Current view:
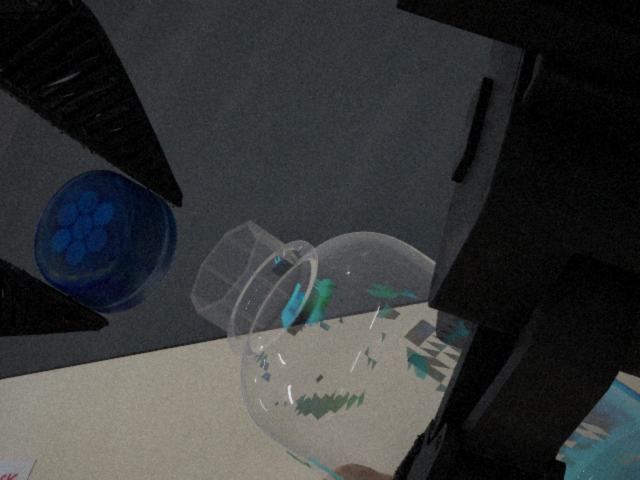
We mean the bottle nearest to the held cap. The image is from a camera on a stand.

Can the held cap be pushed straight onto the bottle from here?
Not yet. Swing the held cap's tail end 25° to the far side, pivoting on its leading end. Shift the held cap 10.2 mm toward the top of the picture and 8.4 mm to the near side. Then guide it straight on.

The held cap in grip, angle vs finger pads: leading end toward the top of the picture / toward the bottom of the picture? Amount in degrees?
0°
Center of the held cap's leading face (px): (125, 252)
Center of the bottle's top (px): (224, 266)
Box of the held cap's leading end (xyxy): [73, 192, 178, 314]
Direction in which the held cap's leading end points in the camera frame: [0.52, 0.35, 0.78]
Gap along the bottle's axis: 19.8 mm
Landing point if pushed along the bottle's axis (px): (189, 294)
